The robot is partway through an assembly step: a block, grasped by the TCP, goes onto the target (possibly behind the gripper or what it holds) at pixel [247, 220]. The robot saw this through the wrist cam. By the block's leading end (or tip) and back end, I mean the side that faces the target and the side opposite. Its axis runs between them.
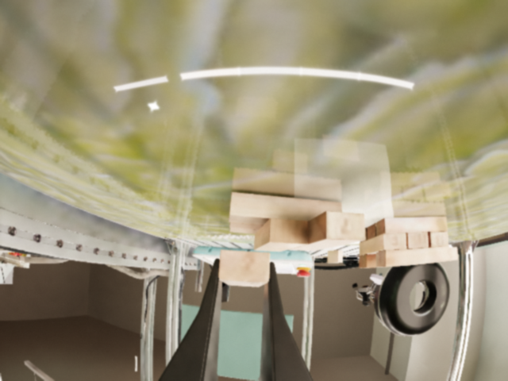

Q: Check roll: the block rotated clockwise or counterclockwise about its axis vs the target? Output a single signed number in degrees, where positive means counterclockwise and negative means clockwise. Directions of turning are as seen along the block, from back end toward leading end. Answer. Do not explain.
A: 5
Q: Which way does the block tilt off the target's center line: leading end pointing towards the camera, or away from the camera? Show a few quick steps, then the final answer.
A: If it were straight, the block would be seen about 89° from end-on
It's seen about 82° from end-on
Its back end leans 89 - 82 = 7° towards the camera, so its leading end points away from the camera
Answer: away
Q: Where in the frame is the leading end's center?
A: (244, 261)
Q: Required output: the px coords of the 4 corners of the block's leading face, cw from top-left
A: (220, 249), (270, 252), (259, 268), (229, 266)
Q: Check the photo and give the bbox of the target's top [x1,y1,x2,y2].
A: [228, 214, 270, 225]
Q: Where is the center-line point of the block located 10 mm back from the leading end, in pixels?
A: (243, 276)
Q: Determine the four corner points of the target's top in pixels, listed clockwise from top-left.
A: (229, 214), (270, 218), (263, 225), (228, 222)
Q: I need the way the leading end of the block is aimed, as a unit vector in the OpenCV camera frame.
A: [0.05, -0.90, 0.42]
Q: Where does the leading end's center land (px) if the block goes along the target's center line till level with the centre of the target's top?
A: (247, 220)
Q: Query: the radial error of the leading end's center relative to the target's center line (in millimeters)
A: 0.5 mm
